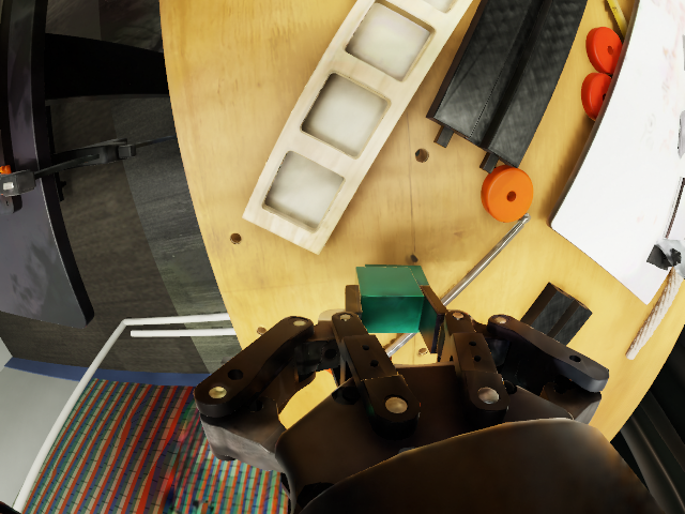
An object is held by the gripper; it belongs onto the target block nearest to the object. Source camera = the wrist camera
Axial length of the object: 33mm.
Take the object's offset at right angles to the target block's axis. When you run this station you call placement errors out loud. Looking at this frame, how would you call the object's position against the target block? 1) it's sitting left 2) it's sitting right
1
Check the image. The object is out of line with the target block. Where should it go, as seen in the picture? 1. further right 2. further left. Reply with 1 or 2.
1
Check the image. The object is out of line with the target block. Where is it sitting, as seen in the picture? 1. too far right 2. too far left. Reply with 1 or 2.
2
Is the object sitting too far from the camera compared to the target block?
No
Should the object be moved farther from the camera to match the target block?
Yes
